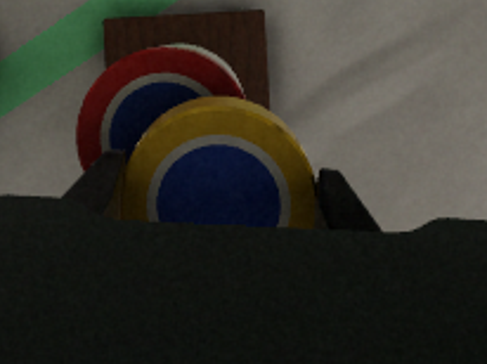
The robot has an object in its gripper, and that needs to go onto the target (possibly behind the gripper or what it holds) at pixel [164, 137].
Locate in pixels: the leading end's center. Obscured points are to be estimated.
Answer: [218, 186]
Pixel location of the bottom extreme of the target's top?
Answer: [164, 227]
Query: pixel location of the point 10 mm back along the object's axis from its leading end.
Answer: [218, 200]
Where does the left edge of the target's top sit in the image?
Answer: [74, 136]
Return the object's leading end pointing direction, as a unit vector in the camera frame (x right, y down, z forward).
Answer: [0.03, -0.07, 1.00]
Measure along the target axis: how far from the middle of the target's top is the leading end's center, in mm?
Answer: Can't tell exactly when looking along the axis: roughly 0 to 9 mm. A look from the side would help.
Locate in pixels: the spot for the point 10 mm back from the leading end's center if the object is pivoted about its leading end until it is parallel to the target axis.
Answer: [218, 197]
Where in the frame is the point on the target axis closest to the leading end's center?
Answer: [163, 139]
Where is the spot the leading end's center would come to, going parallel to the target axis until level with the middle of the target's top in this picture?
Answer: [219, 182]
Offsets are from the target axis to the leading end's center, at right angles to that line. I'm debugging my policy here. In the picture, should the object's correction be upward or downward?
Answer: Upward
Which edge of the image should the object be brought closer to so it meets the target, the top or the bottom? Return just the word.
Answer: top
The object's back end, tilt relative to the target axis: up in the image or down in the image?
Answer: down
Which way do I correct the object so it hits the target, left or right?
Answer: left
